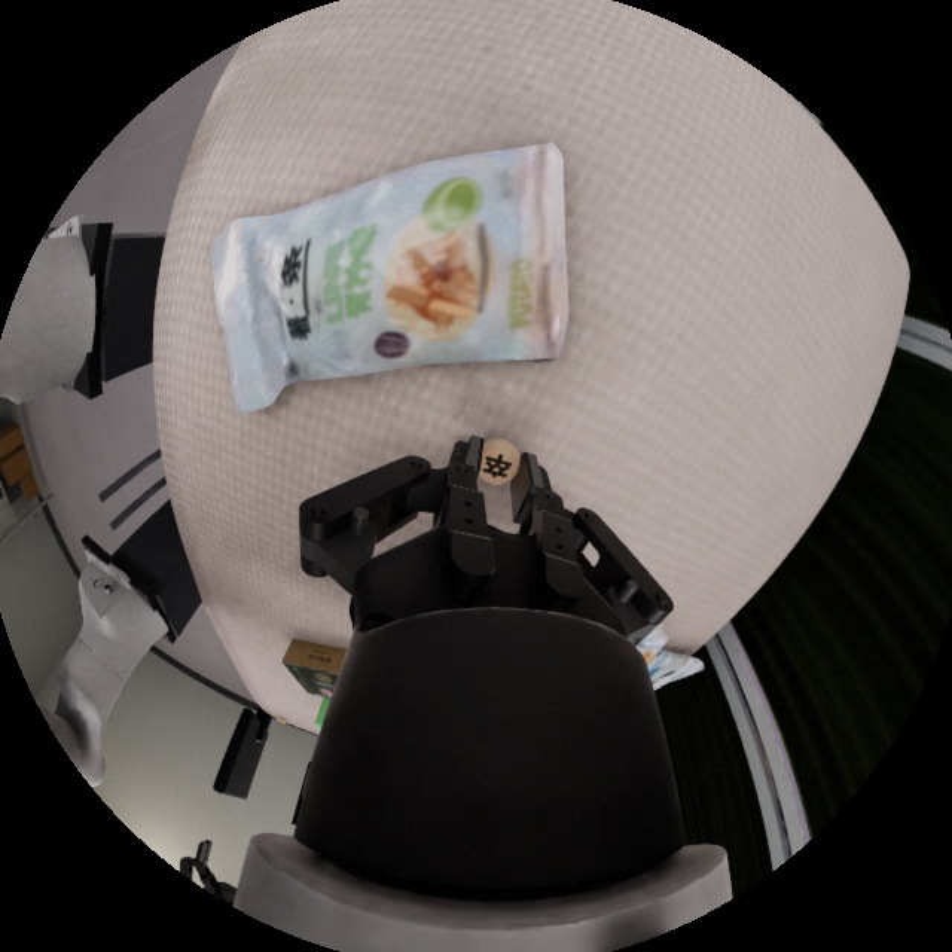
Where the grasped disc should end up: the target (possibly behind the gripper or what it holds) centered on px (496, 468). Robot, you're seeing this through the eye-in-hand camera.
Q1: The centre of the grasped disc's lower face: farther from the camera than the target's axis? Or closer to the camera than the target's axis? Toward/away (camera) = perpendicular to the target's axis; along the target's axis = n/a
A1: Closer
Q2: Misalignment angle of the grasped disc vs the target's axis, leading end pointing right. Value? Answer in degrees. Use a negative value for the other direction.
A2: 0
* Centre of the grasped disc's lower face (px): (497,457)
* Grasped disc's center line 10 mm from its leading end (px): (497,465)
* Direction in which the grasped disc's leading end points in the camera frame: [0.05, -0.48, 0.88]
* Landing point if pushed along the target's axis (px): (497,454)
